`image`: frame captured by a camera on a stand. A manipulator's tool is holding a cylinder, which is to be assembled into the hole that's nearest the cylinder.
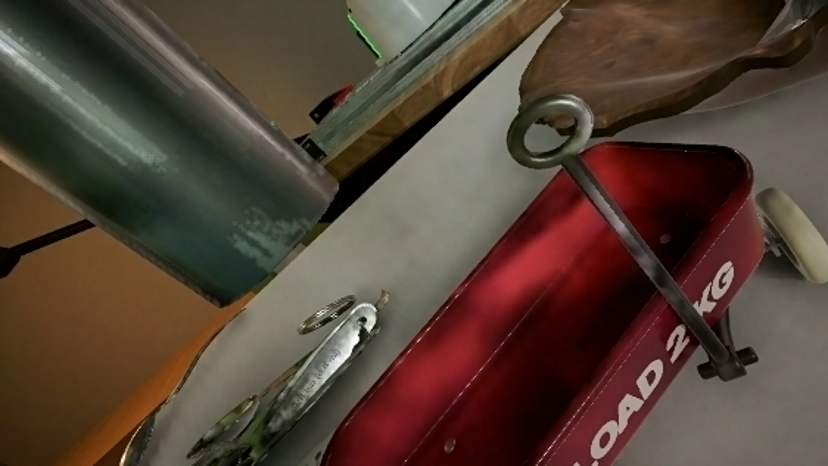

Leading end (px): [282, 241]
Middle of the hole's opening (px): [505, 325]
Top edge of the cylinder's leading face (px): [339, 182]
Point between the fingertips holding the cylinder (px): [26, 38]
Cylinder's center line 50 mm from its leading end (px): [25, 38]
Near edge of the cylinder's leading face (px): [288, 256]
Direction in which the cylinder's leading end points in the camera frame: [0.64, 0.67, 0.38]
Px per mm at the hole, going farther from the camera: 3.3
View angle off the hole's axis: 53°
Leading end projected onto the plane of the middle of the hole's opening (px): [410, 340]
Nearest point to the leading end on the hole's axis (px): [362, 195]
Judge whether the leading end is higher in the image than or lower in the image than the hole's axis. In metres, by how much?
Lower, 0.0146 m
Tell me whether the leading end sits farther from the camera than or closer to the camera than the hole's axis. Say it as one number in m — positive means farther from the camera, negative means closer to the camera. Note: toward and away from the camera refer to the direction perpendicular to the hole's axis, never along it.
0.0257
